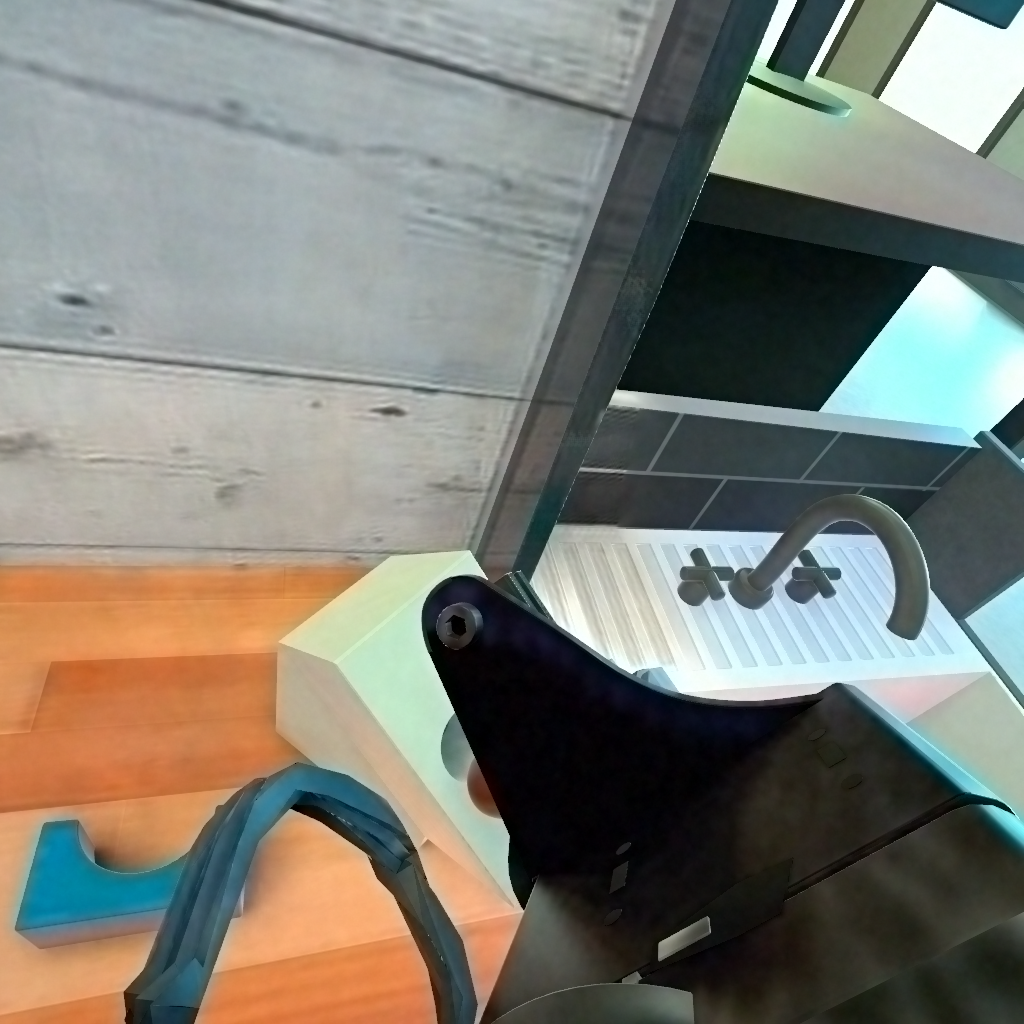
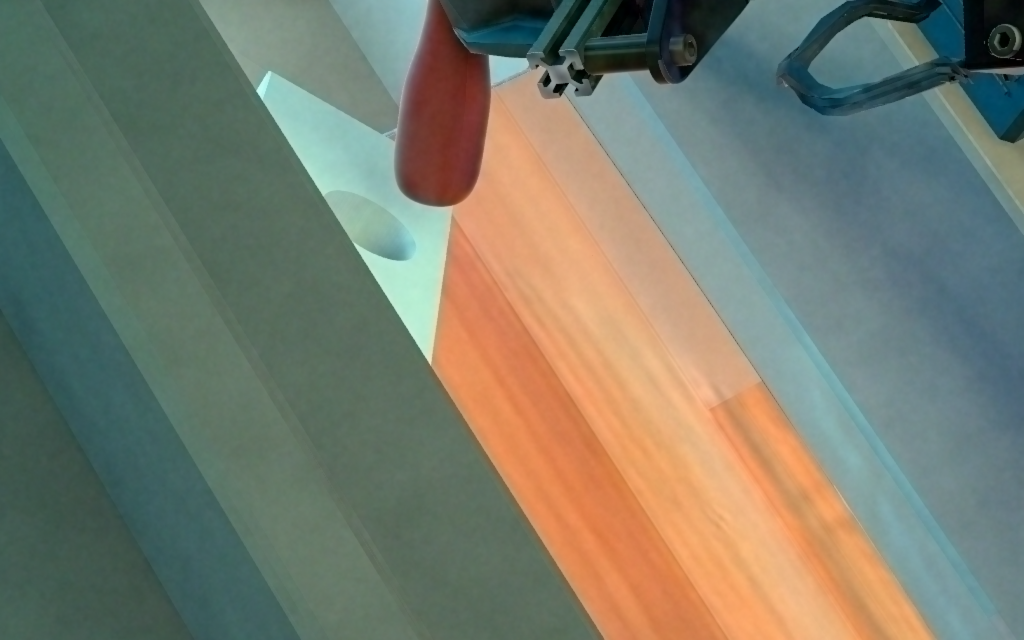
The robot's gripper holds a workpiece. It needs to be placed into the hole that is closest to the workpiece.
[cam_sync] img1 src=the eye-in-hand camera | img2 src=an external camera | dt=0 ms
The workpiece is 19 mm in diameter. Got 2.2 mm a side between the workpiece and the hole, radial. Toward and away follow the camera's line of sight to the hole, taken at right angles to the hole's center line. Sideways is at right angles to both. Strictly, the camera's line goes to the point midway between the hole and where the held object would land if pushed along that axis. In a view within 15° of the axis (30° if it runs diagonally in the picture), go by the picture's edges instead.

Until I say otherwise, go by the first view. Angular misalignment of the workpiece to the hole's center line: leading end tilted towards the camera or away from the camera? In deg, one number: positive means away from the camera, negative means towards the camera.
-6
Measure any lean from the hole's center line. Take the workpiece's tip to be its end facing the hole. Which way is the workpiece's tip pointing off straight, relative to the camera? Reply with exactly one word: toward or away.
toward
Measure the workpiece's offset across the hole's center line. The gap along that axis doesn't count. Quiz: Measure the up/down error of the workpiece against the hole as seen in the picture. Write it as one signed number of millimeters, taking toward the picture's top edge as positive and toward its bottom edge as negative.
-8.6 mm
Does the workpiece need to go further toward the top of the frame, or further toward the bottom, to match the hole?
Further toward the top
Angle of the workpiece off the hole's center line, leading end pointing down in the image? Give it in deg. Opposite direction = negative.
+23
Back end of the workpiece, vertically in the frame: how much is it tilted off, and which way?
23°, up
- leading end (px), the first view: (486, 782)
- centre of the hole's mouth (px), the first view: (476, 741)
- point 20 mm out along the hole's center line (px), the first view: (513, 758)
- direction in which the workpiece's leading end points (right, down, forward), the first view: [-0.73, 0.36, 0.59]
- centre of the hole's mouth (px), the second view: (369, 225)
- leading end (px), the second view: (433, 190)
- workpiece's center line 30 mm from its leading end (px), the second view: (450, 67)
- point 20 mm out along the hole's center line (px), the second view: (416, 153)
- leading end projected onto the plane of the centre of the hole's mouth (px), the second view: (402, 236)
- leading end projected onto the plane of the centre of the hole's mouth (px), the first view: (462, 769)
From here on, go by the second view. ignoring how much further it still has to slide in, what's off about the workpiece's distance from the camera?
it's too far
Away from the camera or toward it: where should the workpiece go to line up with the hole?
Toward it
